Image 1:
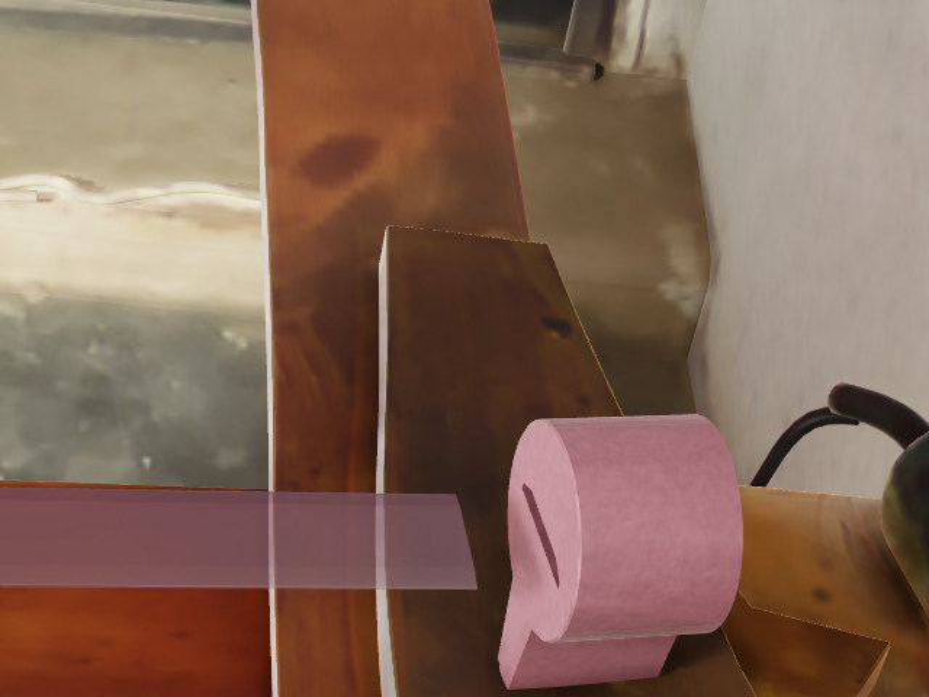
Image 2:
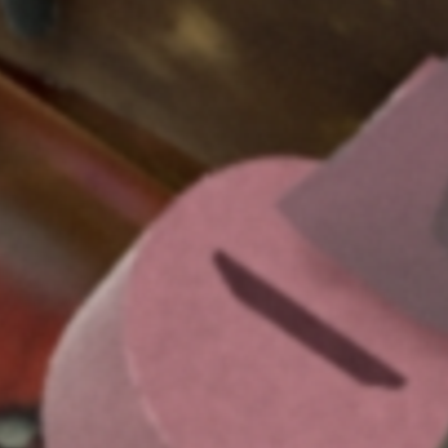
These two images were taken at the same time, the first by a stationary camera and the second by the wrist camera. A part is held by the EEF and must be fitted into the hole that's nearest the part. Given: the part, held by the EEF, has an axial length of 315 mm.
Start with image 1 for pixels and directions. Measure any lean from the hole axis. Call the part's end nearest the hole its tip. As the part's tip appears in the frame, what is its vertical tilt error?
Tip tilted down
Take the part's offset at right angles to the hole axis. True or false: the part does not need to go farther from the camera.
True
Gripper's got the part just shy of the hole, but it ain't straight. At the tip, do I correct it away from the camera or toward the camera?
Away
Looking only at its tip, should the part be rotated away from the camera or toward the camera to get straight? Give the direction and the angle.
Away from the camera, 2°
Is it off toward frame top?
No
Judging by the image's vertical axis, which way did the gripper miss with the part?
Down
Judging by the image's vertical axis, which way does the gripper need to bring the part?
Up
